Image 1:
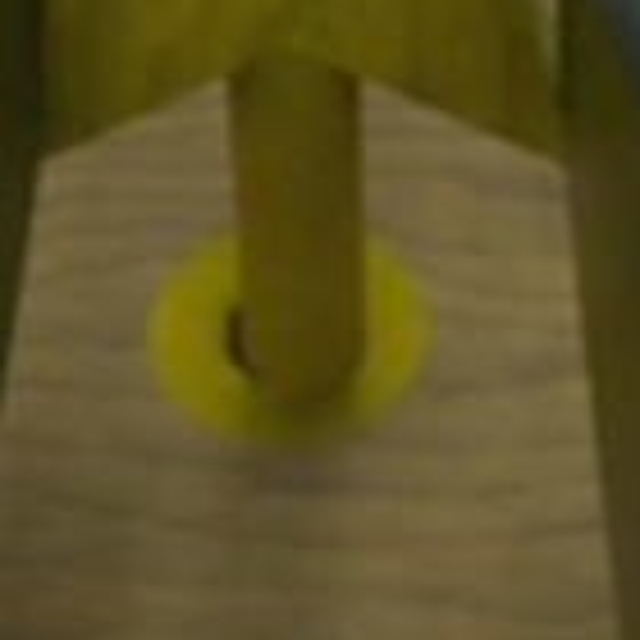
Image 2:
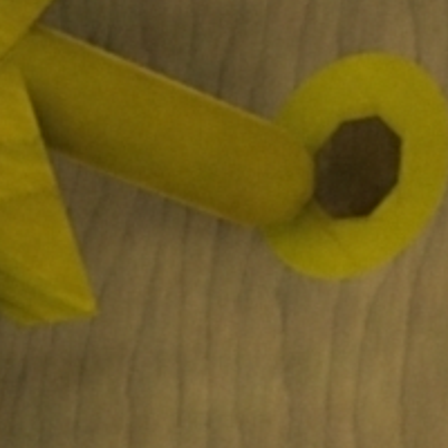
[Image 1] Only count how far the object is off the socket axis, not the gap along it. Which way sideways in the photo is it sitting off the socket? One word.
right
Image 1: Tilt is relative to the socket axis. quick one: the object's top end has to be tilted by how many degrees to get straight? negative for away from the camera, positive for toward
-4°
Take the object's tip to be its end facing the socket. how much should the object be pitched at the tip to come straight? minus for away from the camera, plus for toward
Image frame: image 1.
+4°
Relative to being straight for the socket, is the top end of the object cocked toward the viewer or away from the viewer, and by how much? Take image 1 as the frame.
Toward the viewer, 4°
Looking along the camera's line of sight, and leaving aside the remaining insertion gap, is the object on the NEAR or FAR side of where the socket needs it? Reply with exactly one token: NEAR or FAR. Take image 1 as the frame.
NEAR
